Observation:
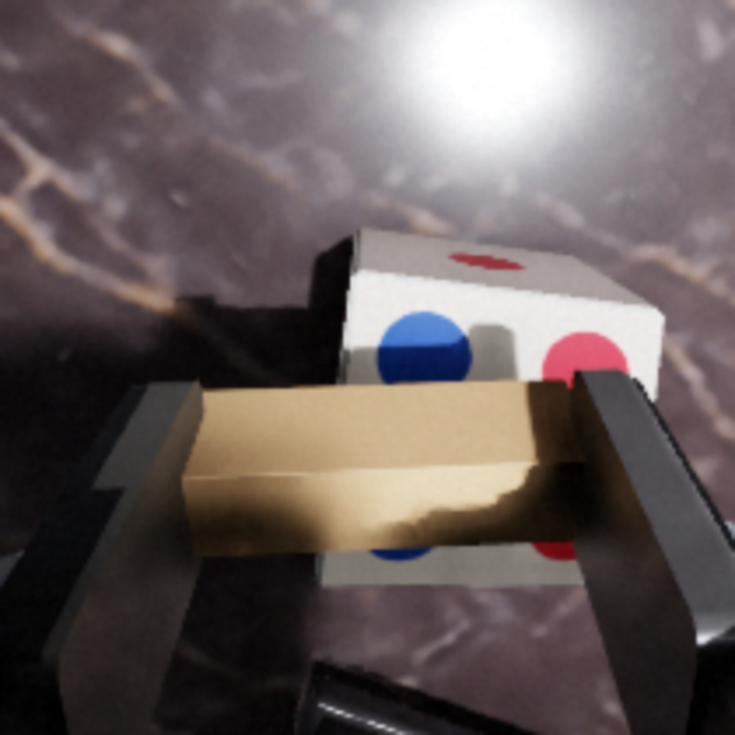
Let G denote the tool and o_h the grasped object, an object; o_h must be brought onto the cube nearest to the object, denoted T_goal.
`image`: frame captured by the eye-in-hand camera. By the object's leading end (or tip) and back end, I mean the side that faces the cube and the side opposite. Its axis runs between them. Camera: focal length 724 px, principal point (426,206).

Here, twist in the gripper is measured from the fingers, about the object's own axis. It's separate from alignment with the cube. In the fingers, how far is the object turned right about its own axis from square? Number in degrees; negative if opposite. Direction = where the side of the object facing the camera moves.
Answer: 1
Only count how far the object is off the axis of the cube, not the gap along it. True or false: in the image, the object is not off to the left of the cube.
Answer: False
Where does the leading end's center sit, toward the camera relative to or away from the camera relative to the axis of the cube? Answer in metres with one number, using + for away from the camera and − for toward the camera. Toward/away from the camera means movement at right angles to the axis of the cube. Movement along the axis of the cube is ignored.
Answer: -0.0189
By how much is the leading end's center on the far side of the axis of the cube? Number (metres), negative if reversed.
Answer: -0.0189
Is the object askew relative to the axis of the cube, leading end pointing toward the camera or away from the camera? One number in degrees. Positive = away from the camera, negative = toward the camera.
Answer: -18
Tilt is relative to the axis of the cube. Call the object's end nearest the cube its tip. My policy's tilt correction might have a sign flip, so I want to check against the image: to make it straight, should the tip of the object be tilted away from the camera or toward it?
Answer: The tip should be tilted away from the camera.
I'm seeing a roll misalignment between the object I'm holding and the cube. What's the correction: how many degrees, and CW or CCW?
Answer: 5° CW
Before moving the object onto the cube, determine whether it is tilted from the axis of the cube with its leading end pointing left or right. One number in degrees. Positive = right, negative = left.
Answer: 4
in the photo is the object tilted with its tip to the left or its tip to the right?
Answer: right
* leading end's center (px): (385,422)
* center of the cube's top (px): (492,442)
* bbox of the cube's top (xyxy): [317, 274, 668, 596]
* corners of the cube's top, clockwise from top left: (338,274), (668,294), (634,596), (317,590)
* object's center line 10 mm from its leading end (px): (387,480)
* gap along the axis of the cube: 0.0257 m
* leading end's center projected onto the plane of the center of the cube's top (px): (381,361)
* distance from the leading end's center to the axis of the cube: 0.0239 m
